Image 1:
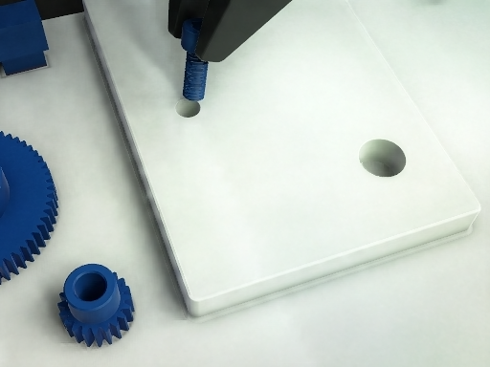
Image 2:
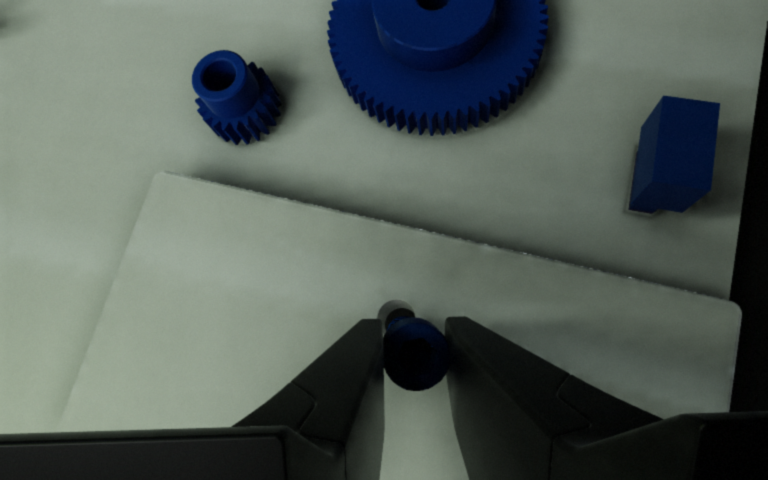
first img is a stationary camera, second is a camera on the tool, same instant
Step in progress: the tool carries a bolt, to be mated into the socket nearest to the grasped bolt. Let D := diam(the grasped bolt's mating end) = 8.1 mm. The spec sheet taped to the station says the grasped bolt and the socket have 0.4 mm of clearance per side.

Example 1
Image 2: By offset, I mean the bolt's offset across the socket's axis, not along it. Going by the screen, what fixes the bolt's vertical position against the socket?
Bring it higher
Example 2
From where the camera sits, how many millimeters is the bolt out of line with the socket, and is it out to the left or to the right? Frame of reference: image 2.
2 mm, to the right
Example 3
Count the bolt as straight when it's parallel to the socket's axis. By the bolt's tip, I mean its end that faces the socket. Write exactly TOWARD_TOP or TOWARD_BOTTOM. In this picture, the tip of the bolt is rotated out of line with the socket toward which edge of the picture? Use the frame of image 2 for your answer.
TOWARD_TOP
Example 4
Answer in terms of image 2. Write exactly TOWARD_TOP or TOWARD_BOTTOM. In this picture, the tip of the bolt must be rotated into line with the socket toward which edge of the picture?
TOWARD_BOTTOM
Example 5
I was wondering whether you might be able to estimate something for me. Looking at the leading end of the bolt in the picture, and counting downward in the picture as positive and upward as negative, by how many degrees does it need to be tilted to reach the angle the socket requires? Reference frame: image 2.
+14°
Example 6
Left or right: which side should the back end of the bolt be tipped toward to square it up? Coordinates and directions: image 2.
Left
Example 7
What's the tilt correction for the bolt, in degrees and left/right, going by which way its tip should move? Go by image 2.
10° right
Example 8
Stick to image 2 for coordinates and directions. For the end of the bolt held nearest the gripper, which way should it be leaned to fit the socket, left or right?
left
